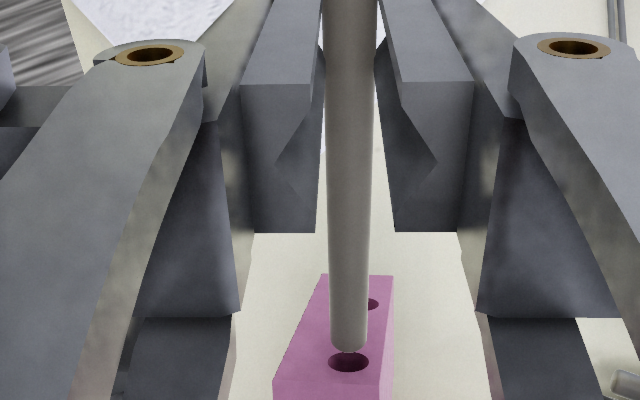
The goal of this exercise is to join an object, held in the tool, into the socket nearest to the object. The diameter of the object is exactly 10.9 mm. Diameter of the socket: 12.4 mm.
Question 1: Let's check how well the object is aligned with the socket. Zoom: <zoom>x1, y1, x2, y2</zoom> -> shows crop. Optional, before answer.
<zoom>220, 170, 450, 400</zoom>
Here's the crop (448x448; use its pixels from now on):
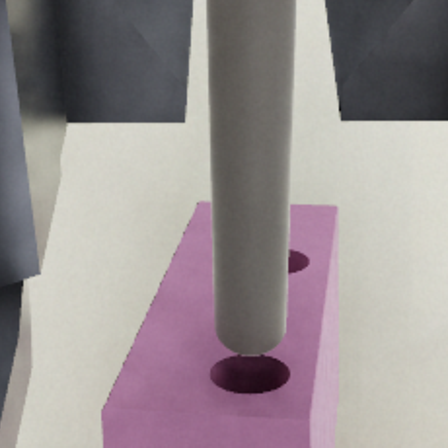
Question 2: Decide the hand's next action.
Tilt the object's rear end 24.0 degrees to the far side, pivoting on its leading end. Shift the object 0.6 mm to the near side. Then slide it straight in.
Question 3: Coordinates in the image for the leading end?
(250, 332)
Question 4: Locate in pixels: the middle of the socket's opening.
(249, 373)
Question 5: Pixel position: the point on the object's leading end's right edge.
(285, 332)
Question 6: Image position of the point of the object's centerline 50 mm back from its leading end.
(251, 77)
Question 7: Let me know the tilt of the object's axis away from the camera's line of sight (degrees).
39.3 degrees
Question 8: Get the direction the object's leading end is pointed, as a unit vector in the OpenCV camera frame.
[0.03, 0.80, 0.61]
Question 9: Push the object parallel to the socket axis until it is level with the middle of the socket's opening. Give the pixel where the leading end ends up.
(251, 371)
